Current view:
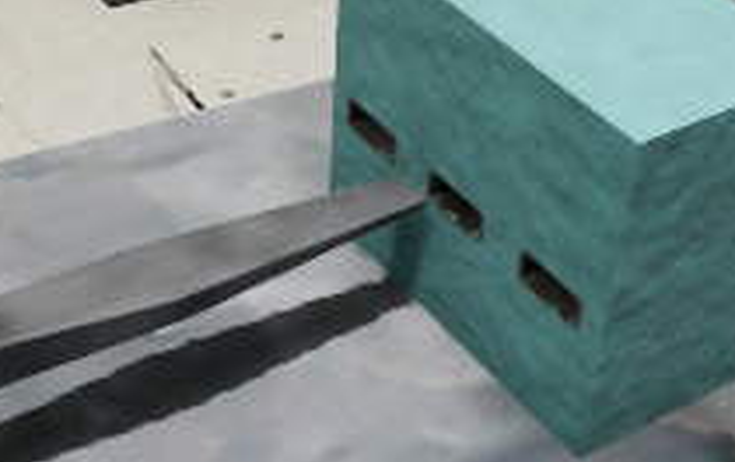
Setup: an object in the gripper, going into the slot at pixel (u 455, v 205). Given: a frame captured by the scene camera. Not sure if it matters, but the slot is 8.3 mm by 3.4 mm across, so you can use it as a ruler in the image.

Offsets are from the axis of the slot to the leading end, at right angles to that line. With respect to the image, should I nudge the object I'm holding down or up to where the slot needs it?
down
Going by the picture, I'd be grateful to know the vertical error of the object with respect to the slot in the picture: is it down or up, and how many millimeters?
Up, 3 mm
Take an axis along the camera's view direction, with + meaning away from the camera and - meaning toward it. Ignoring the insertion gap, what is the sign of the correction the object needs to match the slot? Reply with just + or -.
-
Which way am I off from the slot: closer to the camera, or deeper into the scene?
Deeper into the scene.
